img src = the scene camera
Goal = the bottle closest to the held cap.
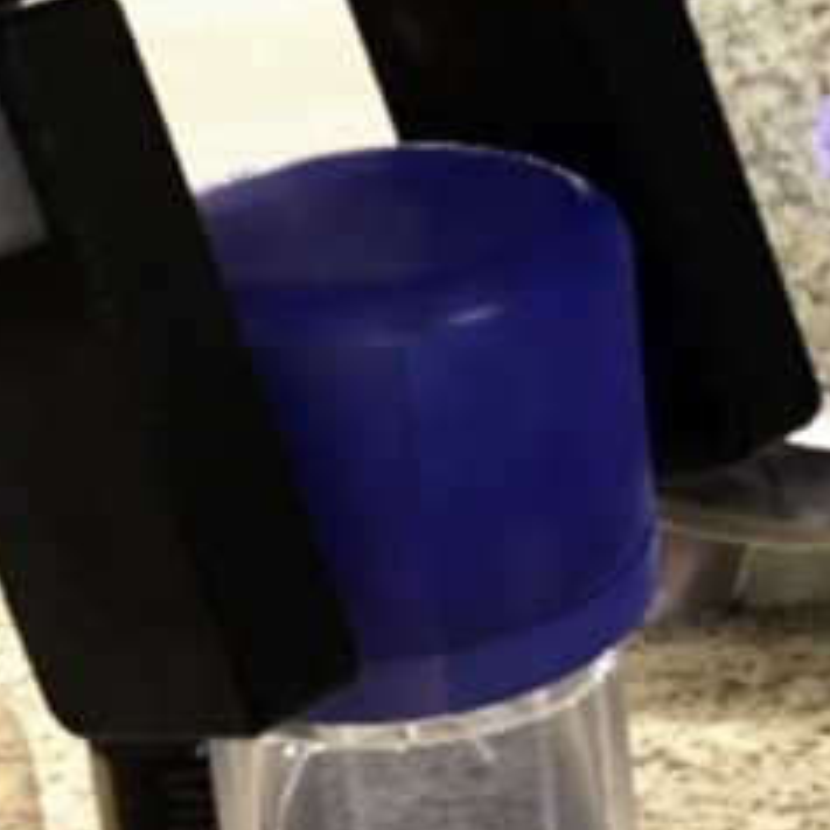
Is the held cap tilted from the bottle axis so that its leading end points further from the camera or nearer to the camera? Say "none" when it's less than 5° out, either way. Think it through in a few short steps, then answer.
If it were straight, the held cap would be seen about 73° from end-on
It's seen about 62° from end-on
Its upper end leans 73 - 62 = 11° nearer to the camera, so its leading end points further from the camera
Answer: further
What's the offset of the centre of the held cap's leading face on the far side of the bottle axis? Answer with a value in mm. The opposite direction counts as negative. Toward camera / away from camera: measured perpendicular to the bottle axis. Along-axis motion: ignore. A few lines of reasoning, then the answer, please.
Leading end at [400, 591], bottle at [413, 675]
Gap along the axis ≈ 5.4 mm
Pushed straight on, it lands at [410, 677]
Its miss has a component of 1.9 px nearer to the camera
Scale that way ≈ 5.59 px/mm
Offset = 1.9 / 5.59 = 0.3 mm
Answer: -0.3
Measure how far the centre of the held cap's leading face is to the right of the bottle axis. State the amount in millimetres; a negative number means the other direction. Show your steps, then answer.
Leading end at [400, 591], bottle at [413, 675]
Gap along the axis ≈ 5.4 mm
Pushed straight on, it lands at [410, 677]
Its miss has a component of 2.9 px to the left
Scale that way ≈ 16.75 px/mm
Offset = 2.9 / 16.75 = 0.2 mm
Answer: -0.2
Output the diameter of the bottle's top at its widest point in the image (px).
423 px
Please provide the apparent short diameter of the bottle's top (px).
141 px
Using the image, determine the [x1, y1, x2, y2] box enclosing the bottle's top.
[201, 607, 622, 755]
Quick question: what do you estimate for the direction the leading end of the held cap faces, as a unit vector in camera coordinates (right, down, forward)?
[0.10, 0.89, 0.44]
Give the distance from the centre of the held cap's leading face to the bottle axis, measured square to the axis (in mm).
0.4 mm
